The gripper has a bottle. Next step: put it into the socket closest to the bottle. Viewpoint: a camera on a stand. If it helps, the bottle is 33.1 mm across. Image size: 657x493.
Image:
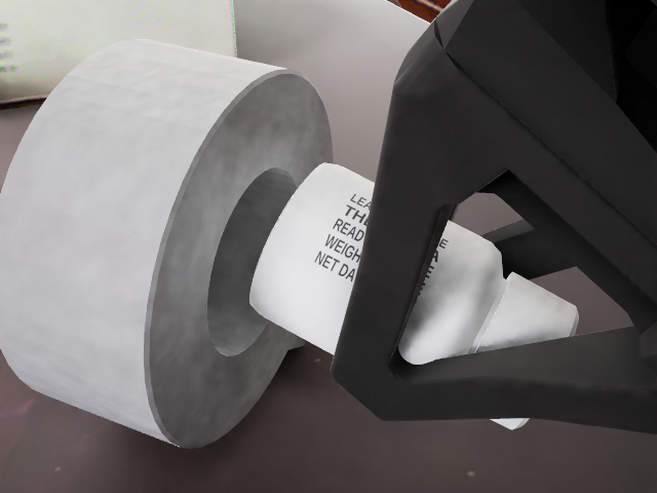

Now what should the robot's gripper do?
Swing the bottle's tail end 11.6° up in the image and 9.9° toward the camera, pivoting on its leading end. Move the bottle 7.2 mm down in the image. Then slide it straight in.

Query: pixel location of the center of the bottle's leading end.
(287, 233)

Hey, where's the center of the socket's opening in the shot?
(257, 262)

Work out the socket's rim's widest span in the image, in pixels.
195 px

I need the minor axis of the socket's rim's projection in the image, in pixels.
76 px

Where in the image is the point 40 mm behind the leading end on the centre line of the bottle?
(470, 329)

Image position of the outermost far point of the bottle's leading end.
(301, 236)

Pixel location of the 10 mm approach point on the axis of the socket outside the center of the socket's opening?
(302, 275)

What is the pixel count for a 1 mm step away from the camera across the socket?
1.9

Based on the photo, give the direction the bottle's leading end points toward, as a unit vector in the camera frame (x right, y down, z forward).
[-0.88, -0.46, 0.15]

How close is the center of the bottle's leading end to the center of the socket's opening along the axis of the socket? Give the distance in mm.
5.1 mm

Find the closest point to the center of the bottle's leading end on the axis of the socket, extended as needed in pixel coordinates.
(280, 269)

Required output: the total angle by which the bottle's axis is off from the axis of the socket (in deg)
15.2°
